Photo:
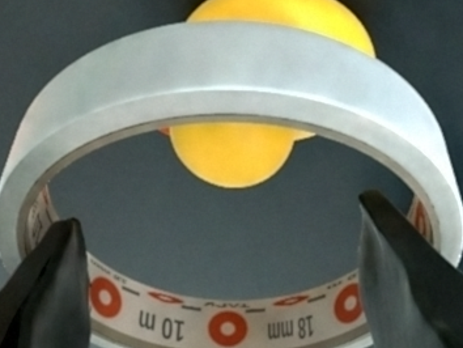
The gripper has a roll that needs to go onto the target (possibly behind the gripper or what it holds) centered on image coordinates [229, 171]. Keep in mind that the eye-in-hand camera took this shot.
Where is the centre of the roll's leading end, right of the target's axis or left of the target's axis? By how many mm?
Right, 0.6 mm
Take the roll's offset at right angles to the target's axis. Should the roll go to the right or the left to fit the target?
It should go to the left.
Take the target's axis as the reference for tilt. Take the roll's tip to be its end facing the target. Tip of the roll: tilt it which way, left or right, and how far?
3° to the right
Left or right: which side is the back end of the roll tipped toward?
Right
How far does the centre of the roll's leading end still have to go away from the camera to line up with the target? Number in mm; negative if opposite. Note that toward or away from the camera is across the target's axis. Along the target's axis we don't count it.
0.1
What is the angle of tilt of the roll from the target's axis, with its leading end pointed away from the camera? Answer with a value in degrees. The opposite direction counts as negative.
5
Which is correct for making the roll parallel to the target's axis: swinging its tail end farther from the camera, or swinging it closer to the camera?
Farther
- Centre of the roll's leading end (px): [229, 200]
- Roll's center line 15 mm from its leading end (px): [228, 260]
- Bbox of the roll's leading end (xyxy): [17, 16, 445, 312]
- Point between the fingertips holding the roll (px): [223, 239]
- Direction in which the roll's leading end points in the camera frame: [0.02, -0.74, 0.67]
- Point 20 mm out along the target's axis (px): [222, 251]
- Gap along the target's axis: 7.7 mm
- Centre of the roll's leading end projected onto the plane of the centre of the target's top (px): [232, 171]
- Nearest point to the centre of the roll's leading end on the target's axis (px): [226, 200]
